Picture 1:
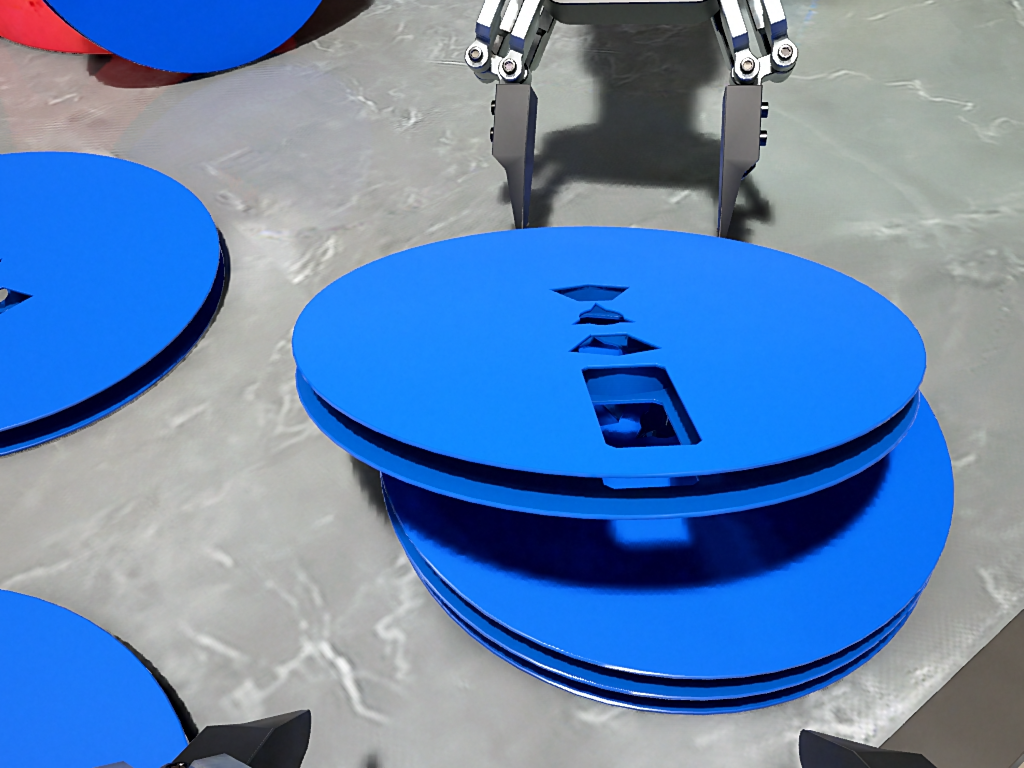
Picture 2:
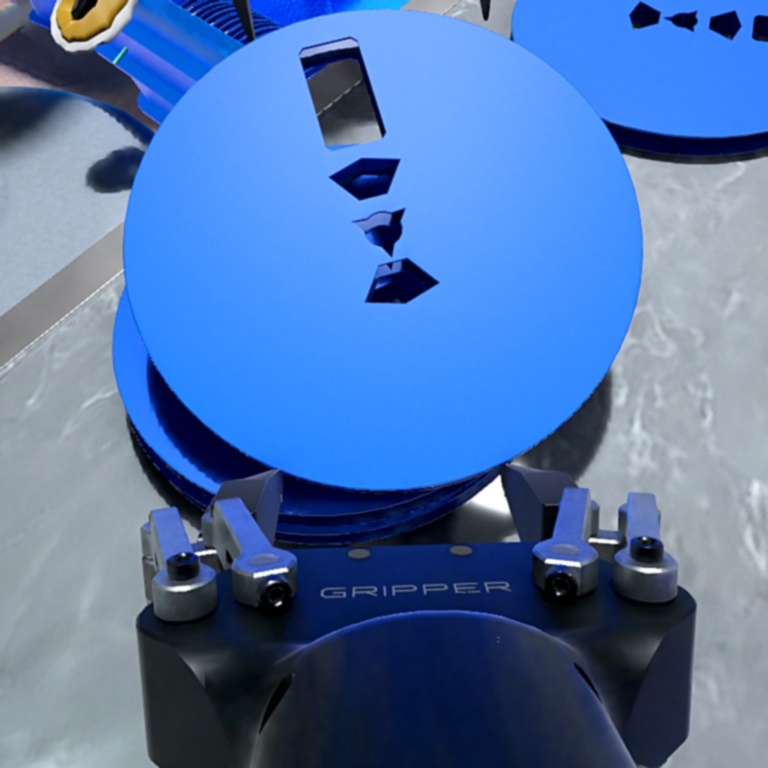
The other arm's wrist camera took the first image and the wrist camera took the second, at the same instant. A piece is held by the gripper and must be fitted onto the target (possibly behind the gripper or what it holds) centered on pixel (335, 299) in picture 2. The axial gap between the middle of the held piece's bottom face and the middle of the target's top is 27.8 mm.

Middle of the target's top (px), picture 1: (660, 422)
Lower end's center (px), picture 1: (600, 352)
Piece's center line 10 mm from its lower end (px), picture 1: (601, 321)
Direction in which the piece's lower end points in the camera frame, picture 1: [0.01, 0.90, 0.44]
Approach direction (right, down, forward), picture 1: [-0.02, 0.72, 0.69]
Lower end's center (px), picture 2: (383, 243)
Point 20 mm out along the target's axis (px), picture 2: (327, 265)
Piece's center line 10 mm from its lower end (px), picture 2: (383, 231)
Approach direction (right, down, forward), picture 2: [0.08, 0.51, 0.86]
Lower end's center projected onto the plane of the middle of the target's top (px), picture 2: (389, 291)
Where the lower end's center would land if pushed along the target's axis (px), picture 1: (593, 417)

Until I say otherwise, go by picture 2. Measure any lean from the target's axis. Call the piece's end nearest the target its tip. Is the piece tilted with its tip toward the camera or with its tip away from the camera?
It's tilted 18° with its tip away from the camera.

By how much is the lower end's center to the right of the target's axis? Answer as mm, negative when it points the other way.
21.2

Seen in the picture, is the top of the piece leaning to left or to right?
right

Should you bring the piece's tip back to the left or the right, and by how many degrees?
The right, 2°

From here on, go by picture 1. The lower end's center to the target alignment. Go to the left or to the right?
Right

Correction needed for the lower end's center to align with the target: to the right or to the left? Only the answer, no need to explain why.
Right
